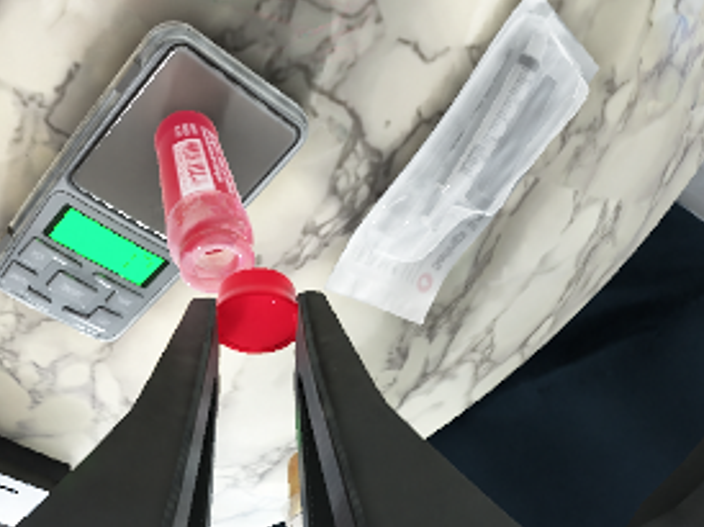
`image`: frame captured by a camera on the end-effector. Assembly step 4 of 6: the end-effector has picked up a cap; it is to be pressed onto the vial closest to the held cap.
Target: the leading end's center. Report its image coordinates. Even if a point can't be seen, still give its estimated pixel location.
(256, 295)

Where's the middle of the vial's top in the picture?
(218, 267)

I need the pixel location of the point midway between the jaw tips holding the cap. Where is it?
(256, 312)

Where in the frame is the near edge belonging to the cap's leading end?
(249, 267)

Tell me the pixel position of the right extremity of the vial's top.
(255, 257)

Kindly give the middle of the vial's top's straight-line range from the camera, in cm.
10.7 cm

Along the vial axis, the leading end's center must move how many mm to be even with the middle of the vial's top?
3.7 mm

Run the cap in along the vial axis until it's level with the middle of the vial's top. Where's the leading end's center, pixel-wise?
(252, 283)

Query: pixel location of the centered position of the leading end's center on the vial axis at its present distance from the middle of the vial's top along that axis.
(221, 279)

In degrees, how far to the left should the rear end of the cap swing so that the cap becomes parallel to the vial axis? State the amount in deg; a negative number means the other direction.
-12

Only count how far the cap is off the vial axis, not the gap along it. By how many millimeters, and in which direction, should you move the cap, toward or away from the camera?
7.1 mm toward the camera

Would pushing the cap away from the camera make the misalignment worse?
Yes
